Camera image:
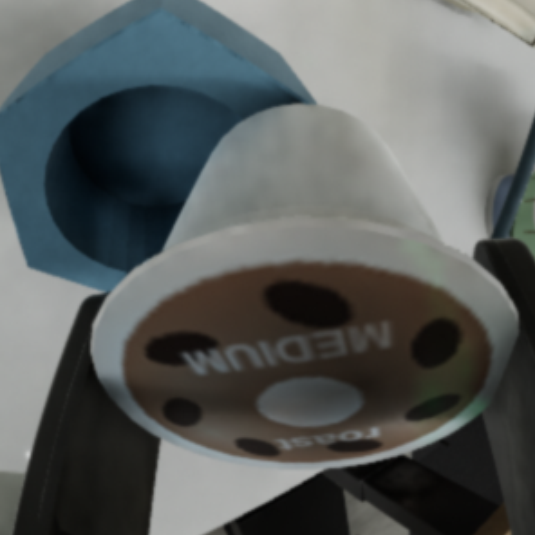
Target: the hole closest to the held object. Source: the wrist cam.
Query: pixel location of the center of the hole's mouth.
[155, 193]
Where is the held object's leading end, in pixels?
[301, 190]
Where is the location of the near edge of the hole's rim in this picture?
[122, 89]
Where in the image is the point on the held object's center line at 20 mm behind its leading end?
[303, 260]
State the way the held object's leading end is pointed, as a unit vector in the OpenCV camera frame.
[-0.02, -0.74, 0.68]
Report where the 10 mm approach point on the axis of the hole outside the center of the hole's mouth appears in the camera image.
[155, 225]
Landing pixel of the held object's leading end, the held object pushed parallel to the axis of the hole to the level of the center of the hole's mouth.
[294, 174]
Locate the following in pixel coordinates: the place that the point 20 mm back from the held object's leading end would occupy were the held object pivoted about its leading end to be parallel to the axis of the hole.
[333, 262]
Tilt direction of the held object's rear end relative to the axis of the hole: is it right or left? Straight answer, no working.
Left
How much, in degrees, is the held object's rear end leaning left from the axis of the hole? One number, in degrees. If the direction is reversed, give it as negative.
+13
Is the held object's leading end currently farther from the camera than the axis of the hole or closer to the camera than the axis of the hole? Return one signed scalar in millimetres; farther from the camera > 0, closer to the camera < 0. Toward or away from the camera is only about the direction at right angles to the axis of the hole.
+2.9
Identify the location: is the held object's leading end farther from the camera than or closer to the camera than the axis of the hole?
Farther
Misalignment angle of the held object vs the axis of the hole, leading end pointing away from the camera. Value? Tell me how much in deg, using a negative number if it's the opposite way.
+4
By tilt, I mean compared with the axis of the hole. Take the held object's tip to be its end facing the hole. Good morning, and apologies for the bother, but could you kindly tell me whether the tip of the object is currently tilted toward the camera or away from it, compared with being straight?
Away
